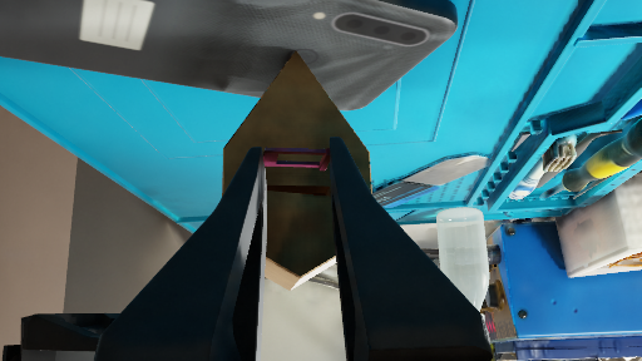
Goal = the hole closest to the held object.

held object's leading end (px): (293, 167)
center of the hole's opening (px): (298, 190)
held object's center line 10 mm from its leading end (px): (298, 155)
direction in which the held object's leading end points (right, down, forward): [-0.17, 0.31, 0.94]
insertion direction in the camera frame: [-0.16, 0.30, 0.94]
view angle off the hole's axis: 18 deg
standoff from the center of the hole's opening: 11 mm
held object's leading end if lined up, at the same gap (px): (303, 179)
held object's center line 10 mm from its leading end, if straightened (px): (297, 155)
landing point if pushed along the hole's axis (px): (289, 178)
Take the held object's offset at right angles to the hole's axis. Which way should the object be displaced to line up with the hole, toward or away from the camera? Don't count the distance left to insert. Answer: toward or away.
toward
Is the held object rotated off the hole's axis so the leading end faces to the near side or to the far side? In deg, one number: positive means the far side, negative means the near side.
-1
